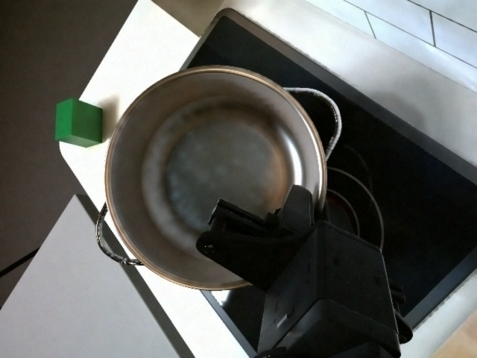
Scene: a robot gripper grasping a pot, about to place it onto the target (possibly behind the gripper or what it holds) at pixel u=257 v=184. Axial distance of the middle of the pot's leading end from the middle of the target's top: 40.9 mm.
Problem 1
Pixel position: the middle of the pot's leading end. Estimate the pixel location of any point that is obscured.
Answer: (224, 178)
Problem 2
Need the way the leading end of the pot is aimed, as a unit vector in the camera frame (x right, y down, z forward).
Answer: [0.08, 0.01, 1.00]
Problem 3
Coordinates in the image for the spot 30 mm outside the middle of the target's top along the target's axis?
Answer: (237, 178)
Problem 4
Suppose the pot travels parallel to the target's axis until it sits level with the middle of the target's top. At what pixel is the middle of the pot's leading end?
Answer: (253, 186)
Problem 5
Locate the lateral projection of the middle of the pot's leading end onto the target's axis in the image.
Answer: (228, 176)
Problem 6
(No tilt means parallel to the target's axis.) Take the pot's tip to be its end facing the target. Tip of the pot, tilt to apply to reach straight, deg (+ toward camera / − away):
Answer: 27.7°
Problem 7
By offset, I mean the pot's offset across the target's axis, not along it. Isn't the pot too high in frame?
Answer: No
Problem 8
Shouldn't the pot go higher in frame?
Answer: Yes
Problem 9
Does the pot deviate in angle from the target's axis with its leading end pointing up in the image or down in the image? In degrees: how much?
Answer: up, 0.9 degrees
